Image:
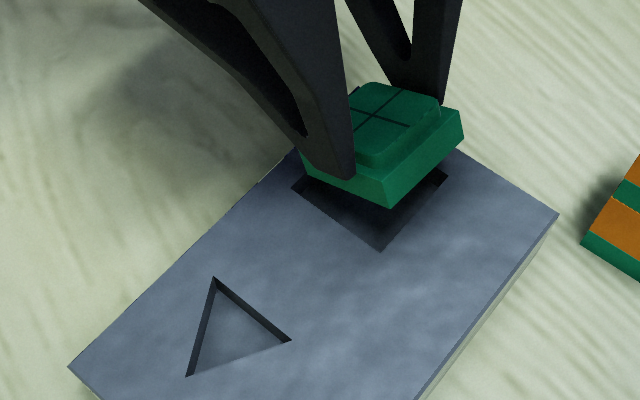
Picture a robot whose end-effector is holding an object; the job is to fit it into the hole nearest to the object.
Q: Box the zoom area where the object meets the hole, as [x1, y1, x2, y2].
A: [190, 0, 540, 350]
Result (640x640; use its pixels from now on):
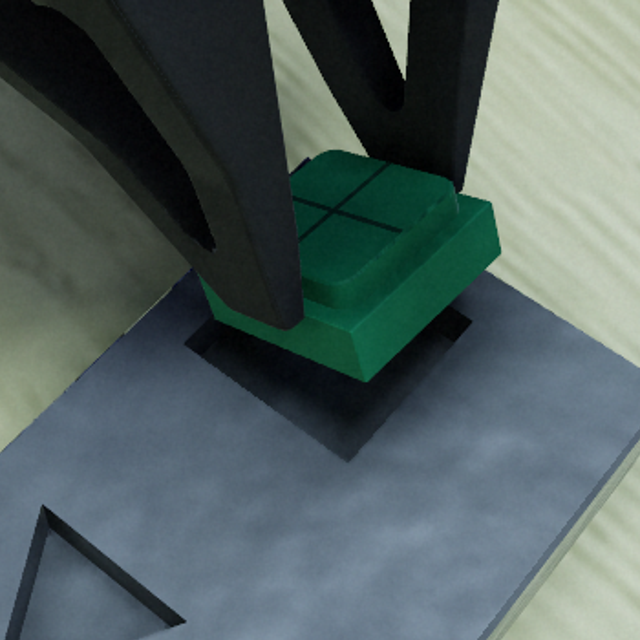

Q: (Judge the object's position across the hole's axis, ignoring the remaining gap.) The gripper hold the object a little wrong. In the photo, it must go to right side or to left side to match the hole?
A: Left side

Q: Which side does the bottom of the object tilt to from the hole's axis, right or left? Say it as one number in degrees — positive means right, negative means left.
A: 19

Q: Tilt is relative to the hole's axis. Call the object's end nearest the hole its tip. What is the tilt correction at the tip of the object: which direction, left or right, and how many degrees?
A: Left, 19°

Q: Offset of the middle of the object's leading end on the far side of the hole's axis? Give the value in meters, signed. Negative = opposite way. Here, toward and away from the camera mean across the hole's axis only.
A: 0.0029

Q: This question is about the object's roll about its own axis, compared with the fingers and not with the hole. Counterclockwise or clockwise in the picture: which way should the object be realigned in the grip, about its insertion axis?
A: clockwise

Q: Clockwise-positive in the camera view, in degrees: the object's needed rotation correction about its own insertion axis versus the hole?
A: -2°

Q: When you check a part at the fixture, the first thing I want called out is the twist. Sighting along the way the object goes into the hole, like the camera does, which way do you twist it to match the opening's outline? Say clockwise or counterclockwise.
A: counterclockwise

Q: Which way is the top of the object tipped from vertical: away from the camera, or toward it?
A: away

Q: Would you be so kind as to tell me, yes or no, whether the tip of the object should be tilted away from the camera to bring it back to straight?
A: Yes

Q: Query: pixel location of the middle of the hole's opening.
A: (328, 332)

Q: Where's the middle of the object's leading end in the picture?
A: (355, 287)

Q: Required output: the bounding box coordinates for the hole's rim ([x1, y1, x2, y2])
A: [183, 216, 473, 463]

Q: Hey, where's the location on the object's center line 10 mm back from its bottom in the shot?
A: (340, 234)

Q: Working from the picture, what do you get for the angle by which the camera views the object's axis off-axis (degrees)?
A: 54

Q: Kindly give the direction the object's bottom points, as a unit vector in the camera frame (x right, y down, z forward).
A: [0.28, 0.73, 0.62]

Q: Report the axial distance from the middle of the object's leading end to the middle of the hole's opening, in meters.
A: 0.0092
